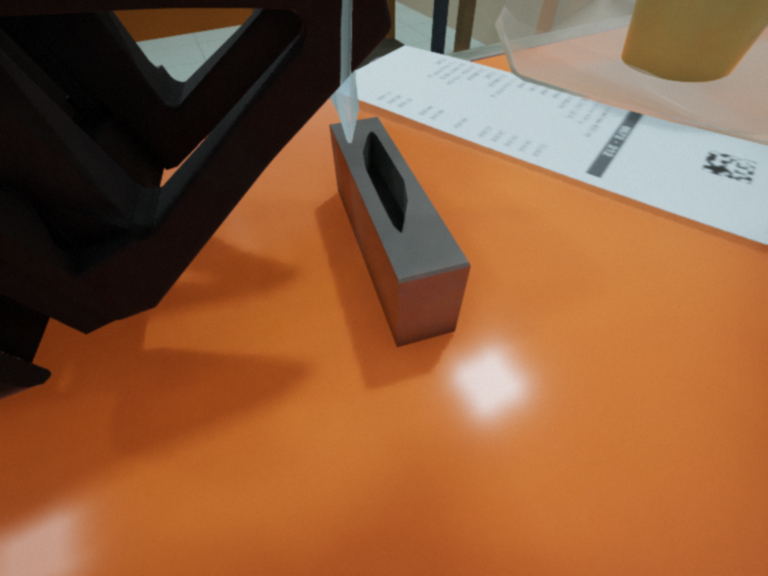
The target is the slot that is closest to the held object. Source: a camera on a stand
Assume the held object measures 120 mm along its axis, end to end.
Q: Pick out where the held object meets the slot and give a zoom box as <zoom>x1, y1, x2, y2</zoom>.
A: <zoom>280, 20, 530, 270</zoom>
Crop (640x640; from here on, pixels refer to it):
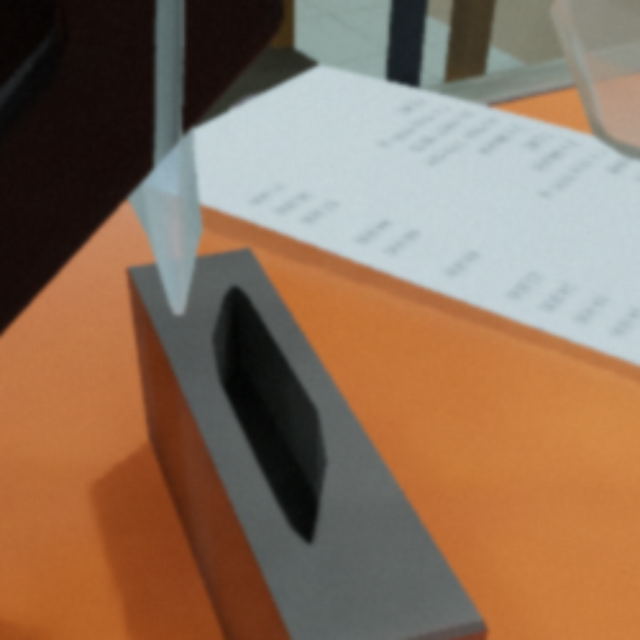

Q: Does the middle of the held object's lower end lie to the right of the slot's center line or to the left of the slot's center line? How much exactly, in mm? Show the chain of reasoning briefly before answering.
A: Lower end at [146, 193], slot at [267, 395]
Gap along the axis ≈ 22.3 mm
Pushed straight in, it lands at [168, 395]
Its miss has a component of 98.9 px to the left
Scale that way ≈ 8.72 px/mm
Offset = 98.9 / 8.72 = 11.3 mm
=> left, 11.3 mm

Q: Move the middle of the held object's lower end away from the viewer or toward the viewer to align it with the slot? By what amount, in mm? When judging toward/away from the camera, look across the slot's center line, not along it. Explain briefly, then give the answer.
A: Lower end at [146, 193], slot at [267, 395]
Gap along the axis ≈ 22.3 mm
Pushed straight in, it lands at [168, 395]
Its miss has a component of 5.2 px away from the viewer
Scale that way ≈ 4.99 px/mm
Offset = 5.2 / 4.99 = 1.0 mm
=> toward, 1.0 mm

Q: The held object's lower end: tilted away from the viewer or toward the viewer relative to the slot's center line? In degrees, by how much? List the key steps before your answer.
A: Lower end at [146, 193]
10 mm back along its center line: [139, 77]
If it were straight, that would be at [133, 76]
The difference has a component of 0.5 px toward the viewer
At about 4.02 px/mm, that's 0.5 / 4.02 = 0.1 mm
Its tail end leans asin(0.1 / 10) = 1° that way, so its lower end points away from the viewer
=> away, 1°

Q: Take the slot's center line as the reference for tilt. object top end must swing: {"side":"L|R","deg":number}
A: {"side":"L","deg":3}

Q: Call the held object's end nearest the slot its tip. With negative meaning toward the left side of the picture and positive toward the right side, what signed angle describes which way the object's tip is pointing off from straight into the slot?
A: -3°
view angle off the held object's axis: 67°
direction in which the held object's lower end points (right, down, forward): [-0.03, 0.63, 0.77]
